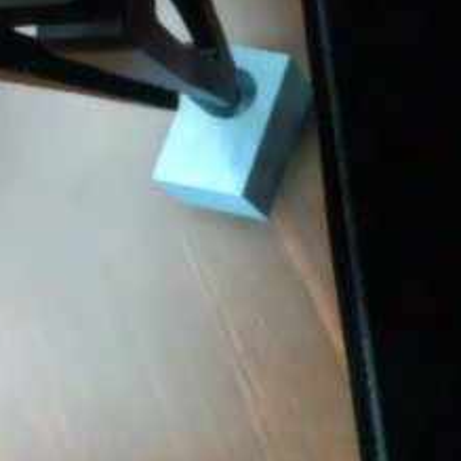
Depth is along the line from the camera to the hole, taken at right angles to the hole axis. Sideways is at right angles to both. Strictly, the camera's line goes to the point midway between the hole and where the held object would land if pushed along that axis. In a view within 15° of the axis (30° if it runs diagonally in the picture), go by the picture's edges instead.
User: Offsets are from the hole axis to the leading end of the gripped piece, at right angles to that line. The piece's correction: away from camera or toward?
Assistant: Away from the camera.

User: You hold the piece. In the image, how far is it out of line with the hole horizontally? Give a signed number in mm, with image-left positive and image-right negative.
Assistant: +3.1 mm

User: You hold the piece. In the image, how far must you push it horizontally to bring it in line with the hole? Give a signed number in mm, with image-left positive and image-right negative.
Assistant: -3.1 mm
